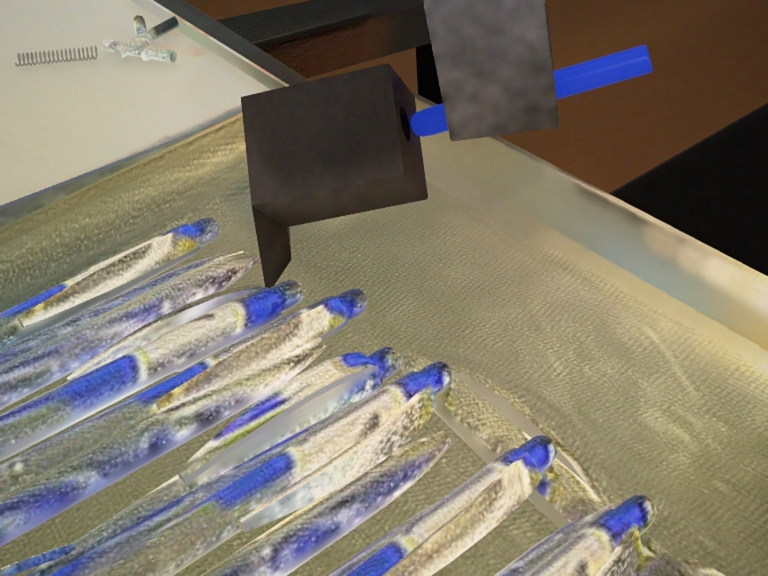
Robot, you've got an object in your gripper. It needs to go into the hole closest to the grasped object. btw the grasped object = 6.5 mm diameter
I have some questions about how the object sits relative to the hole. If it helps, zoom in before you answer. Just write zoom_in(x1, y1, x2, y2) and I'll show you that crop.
zoom_in(360, 80, 460, 180)
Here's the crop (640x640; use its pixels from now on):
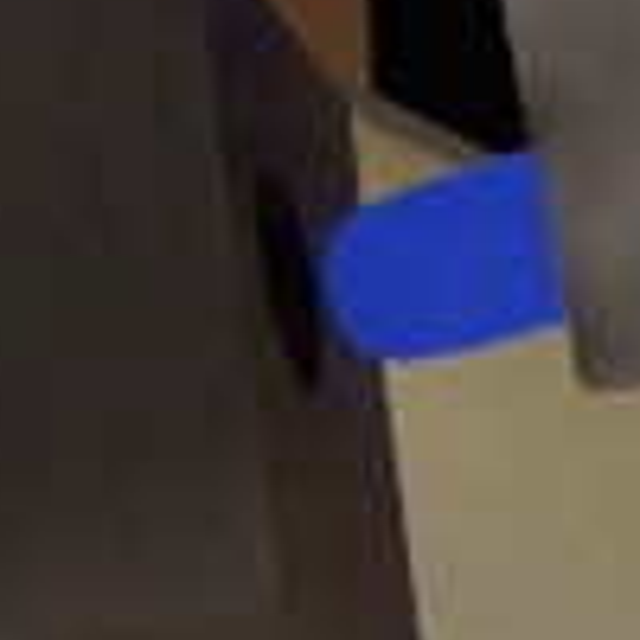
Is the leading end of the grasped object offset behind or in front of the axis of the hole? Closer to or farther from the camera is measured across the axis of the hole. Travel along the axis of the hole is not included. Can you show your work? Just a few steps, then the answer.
Leading end at [338, 296], hole at [289, 278]
Gap along the axis ≈ 1.0 mm
Pushed straight in, it lands at [311, 302]
Its miss has a component of 17.1 px away from the viewer
Scale that way ≈ 5.6 px/mm
Offset = 17.1 / 5.6 = 3.1 mm
Answer: Behind
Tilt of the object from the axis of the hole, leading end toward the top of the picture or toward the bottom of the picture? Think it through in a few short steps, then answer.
Leading end at [338, 296]
10 mm back along its center line: [597, 222]
If it were straight, that would be at [602, 240]
The difference has a component of 18.4 px toward the top of the picture
At about 27.69 px/mm, that's 18.4 / 27.69 = 0.7 mm
Its tail end leans asin(0.7 / 10) = 4° that way, so its leading end points toward the bottom of the picture
Answer: Down
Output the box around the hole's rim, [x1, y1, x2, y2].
[255, 161, 322, 395]
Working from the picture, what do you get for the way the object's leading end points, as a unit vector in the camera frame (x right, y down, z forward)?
[-0.93, 0.23, 0.27]
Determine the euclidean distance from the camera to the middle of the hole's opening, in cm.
27.9 cm
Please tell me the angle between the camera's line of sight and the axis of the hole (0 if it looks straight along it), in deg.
78°
